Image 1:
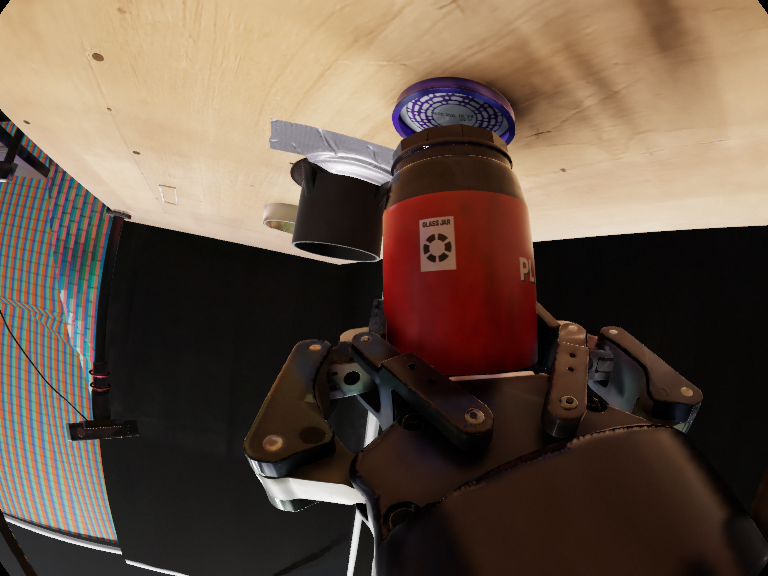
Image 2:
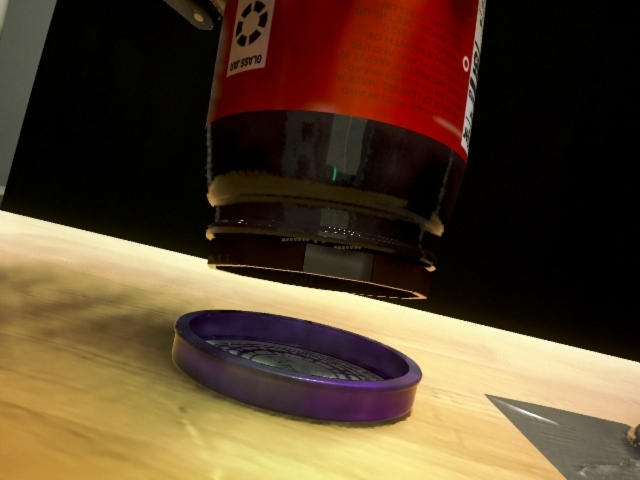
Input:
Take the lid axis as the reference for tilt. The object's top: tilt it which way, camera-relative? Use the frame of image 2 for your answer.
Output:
Toward the camera.
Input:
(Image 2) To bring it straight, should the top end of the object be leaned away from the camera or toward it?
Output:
Lean it 9 degrees toward the camera.
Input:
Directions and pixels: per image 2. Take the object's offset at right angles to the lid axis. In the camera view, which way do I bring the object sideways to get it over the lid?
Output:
To the left
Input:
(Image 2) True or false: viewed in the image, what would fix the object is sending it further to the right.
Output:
False
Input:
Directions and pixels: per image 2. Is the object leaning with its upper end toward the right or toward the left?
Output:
Its upper end is leaning toward the left.
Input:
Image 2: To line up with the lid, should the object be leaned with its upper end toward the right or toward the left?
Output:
Its upper end should be leaned toward the right.
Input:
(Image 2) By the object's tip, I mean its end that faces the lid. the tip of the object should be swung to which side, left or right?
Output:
left
